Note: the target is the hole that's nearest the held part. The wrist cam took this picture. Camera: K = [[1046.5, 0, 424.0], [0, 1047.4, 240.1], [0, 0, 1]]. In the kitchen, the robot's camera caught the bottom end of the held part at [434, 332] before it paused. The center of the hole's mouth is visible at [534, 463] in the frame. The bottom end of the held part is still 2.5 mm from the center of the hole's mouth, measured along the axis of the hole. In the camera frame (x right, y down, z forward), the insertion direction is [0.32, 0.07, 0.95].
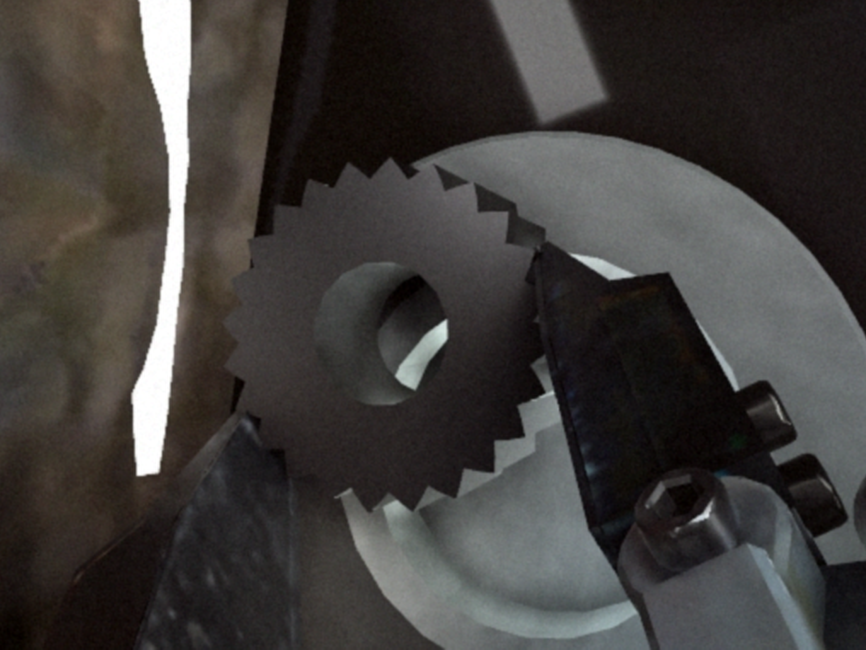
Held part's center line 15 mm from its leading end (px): [395, 333]
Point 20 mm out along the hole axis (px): [494, 487]
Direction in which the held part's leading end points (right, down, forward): [0.31, 0.08, 0.95]
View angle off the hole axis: 15°
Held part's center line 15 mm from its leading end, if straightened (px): [394, 334]
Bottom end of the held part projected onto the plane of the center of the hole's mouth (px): [440, 332]

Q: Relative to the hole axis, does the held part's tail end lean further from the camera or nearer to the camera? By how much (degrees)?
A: 1° nearer

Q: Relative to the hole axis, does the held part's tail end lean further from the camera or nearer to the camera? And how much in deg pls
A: 1° nearer

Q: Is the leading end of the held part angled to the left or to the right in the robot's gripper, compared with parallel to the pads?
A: Right

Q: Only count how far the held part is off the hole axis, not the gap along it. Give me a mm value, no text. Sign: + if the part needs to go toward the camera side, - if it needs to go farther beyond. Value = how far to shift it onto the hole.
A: 7.3

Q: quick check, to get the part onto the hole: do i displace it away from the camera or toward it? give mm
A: toward the camera, 7.3 mm

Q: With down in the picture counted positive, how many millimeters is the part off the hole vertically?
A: -19.3 mm

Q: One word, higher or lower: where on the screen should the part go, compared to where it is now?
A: lower

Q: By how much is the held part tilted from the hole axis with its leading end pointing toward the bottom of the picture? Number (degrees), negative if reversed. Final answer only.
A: 1
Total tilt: 1°
